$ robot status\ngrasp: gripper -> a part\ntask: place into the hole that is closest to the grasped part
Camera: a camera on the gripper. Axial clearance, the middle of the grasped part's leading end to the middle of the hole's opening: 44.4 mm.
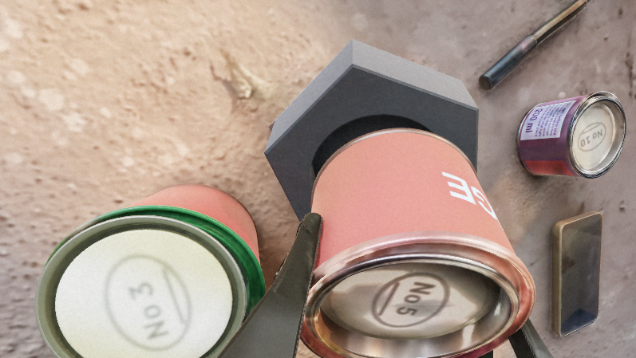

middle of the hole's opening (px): [380, 182]
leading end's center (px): [395, 208]
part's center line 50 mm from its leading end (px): [406, 291]
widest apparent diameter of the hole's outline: 140 px
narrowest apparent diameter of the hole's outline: 118 px
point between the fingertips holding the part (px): [411, 254]
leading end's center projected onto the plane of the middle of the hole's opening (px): [388, 158]
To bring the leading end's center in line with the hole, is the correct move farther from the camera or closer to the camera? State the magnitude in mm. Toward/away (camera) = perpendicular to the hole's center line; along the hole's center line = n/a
farther, 16 mm
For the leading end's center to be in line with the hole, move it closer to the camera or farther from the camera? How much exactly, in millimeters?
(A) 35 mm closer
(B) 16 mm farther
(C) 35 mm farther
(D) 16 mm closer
B
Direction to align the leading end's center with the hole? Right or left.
left
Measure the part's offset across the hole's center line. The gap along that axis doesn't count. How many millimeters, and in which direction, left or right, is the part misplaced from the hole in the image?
6 mm, right
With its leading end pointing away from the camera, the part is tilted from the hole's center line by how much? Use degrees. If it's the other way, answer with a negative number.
3
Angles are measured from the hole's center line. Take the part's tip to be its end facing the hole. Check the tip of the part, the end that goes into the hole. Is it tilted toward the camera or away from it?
Away from it
